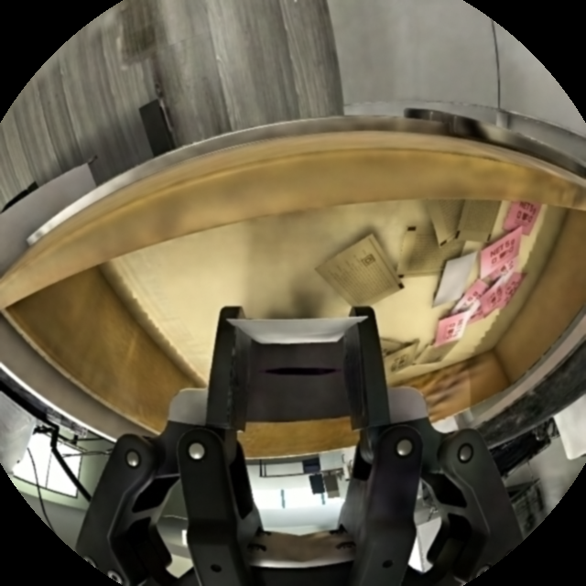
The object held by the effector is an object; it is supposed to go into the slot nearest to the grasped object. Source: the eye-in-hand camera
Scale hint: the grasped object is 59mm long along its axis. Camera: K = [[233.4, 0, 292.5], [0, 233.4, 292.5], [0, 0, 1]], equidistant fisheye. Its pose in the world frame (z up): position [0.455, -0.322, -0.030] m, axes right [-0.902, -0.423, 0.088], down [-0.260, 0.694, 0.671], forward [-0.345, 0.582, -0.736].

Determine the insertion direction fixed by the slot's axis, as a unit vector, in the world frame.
[-0.22, 0.91, -0.36]
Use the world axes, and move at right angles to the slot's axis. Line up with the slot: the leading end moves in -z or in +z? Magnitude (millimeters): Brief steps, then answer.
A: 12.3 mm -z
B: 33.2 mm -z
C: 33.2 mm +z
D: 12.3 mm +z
Move right ≈ 3.6 mm, along [-0.97, -0.23, 0.01]
Move down in the image ≈ 13.2 mm, along [-0.07, 0.35, 0.93]
z: 3.6 × 0.01 + 13.2 × 0.93 = 12.3 mm
Final answer: D
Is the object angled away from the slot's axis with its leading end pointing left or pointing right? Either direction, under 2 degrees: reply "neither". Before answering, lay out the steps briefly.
Leading end at (299, 342)
50 mm back along its center line: (295, 325)
If it were straight, that would be at (338, 301)
The difference has a component of 41.5 px left
At about 3.14 px/mm, that's 41.5 / 3.14 = 13.2 mm
Its rear end leans asin(13.2 / 50) = 15° that way, so its leading end points right
Final answer: right
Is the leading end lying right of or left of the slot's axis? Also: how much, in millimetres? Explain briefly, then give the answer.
Leading end at (299, 342), slot at (302, 371)
Gap along the axis ≈ 10.0 mm
Pushed straight in, it lands at (295, 347)
Its miss has a component of 6.6 px left
Scale that way ≈ 1.81 px/mm
Offset = 6.6 / 1.81 = 3.6 mm
Final answer: left, 3.6 mm
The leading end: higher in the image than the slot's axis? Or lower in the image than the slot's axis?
higher
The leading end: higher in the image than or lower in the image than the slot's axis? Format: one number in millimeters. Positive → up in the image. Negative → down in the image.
+13.2
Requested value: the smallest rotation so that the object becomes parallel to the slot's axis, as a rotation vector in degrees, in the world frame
[10, -3, -14]
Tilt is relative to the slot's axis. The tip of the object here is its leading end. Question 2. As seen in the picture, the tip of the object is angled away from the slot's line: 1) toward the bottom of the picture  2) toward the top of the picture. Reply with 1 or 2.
2
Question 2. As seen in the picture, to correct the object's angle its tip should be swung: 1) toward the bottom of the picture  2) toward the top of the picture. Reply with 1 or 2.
1
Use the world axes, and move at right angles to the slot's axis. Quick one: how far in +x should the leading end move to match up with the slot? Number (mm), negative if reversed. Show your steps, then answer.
Move right ≈ 3.6 mm, along [-0.97, -0.23, 0.01]
Move down in the image ≈ 13.2 mm, along [-0.07, 0.35, 0.93]
x: 3.6 × -0.97 + 13.2 × -0.07 = -4.4 mm
Final answer: -4.4
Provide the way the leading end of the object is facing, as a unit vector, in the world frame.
[-0.46, 0.74, -0.49]
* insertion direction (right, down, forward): [-0.21, 0.45, 0.87]
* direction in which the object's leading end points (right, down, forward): [0.05, 0.31, 0.95]
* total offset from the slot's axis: 13.7 mm
